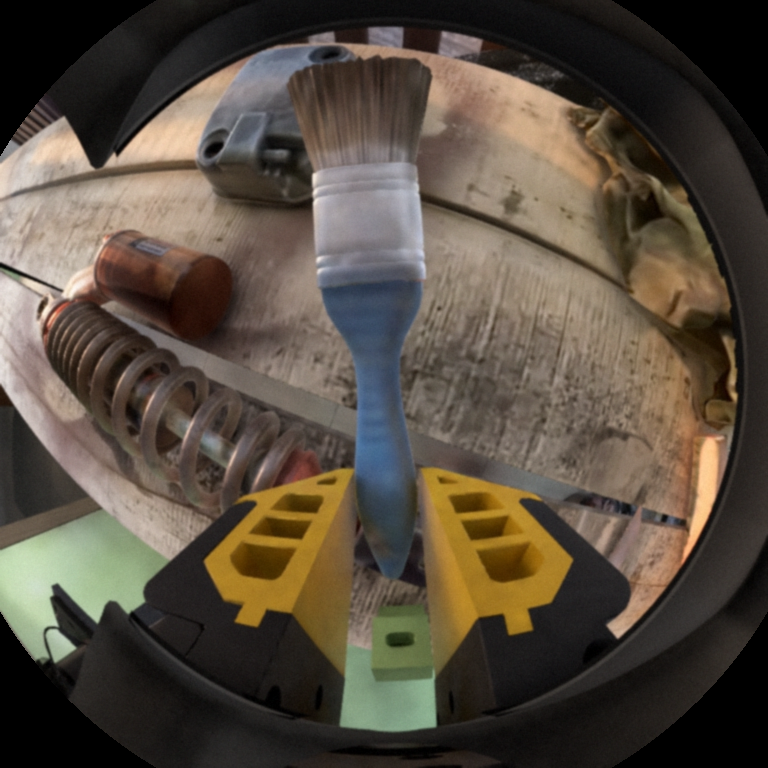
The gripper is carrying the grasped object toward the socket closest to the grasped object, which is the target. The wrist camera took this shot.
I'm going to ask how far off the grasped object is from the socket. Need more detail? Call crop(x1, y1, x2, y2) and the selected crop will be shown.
crop(300, 480, 470, 650)
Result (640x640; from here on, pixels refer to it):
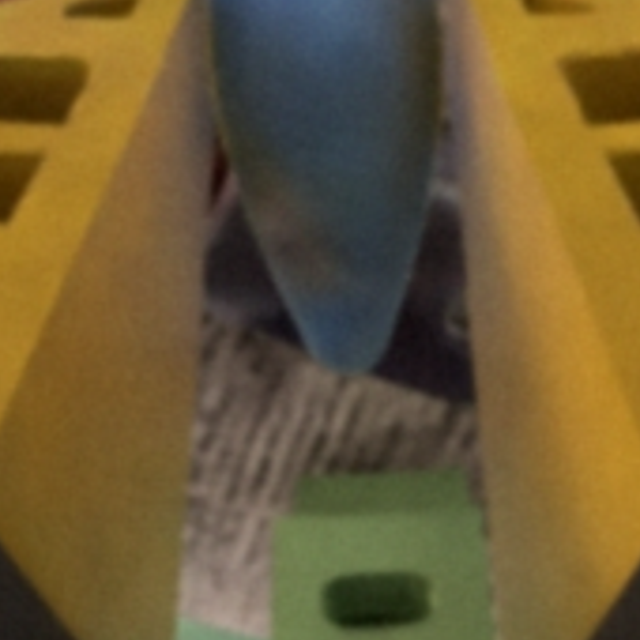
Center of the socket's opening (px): (377, 599)
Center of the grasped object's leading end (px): (349, 366)
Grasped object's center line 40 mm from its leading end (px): (326, 61)
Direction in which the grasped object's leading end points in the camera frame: [0.06, 0.97, 0.24]
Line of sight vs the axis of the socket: 26°
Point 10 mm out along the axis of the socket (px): (373, 565)
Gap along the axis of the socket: 0.0417 m
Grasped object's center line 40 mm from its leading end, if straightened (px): (318, 75)
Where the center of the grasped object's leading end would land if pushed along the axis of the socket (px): (370, 548)
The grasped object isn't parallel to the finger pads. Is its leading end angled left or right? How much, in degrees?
Right, 2°
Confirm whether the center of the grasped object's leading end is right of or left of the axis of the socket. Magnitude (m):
Left, 0.0002 m
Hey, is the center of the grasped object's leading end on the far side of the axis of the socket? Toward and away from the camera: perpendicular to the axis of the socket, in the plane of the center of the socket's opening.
Yes
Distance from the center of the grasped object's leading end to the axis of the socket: 0.0080 m
